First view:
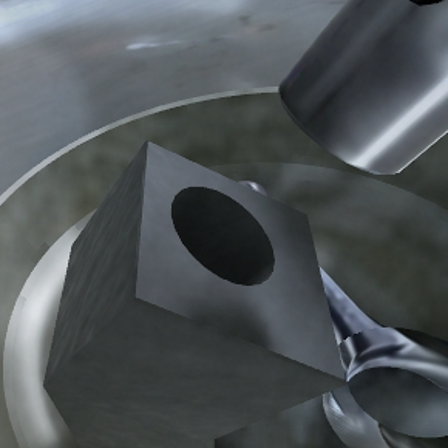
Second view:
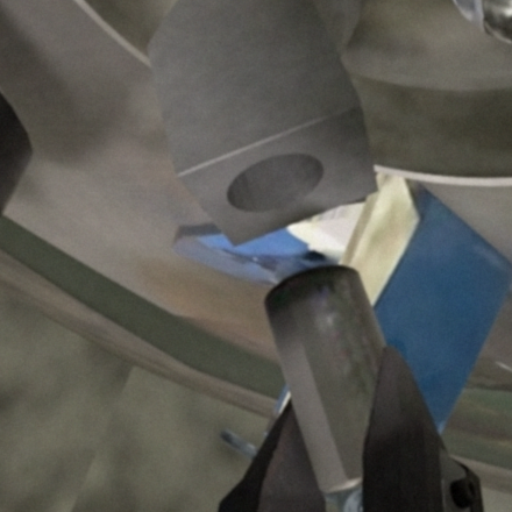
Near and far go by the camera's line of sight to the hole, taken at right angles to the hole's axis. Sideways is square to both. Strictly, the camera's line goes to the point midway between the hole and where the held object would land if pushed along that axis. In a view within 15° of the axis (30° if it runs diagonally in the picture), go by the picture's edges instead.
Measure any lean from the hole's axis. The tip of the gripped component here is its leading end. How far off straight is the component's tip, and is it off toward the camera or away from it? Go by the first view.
3°, toward the camera
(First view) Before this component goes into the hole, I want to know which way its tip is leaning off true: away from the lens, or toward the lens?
Toward the lens
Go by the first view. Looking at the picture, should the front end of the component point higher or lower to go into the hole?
higher
